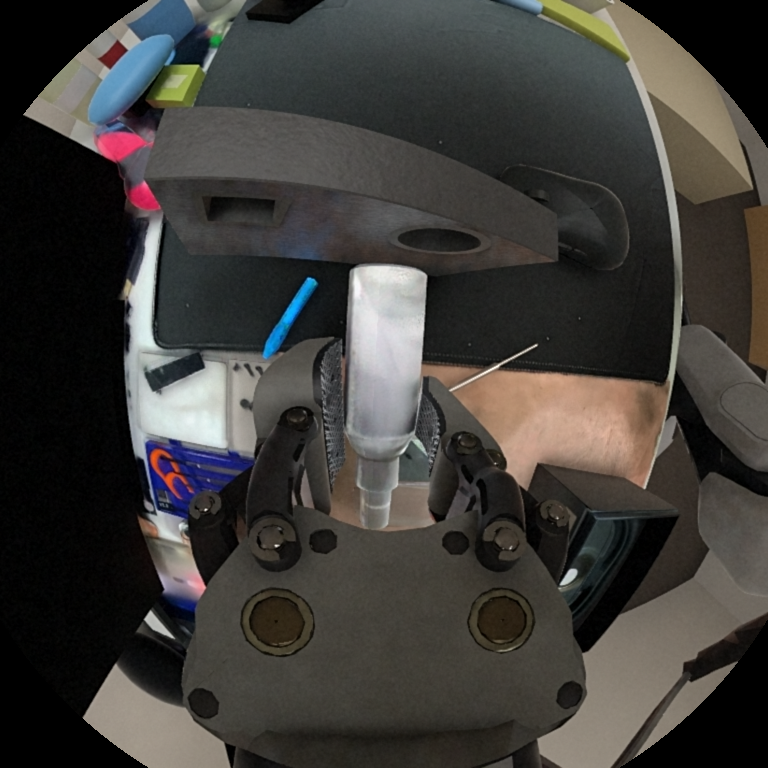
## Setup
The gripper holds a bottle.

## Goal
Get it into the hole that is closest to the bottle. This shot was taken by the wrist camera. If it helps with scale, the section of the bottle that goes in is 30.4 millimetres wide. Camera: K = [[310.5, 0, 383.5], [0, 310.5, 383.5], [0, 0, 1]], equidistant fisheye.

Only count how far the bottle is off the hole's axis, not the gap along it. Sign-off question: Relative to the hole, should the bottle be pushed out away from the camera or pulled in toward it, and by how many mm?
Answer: In toward the camera, 5.9 mm
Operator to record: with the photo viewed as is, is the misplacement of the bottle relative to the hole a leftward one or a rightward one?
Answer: Leftward
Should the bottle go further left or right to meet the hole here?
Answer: right
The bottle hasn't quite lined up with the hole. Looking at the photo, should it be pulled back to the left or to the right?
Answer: It should be pulled back to the right.
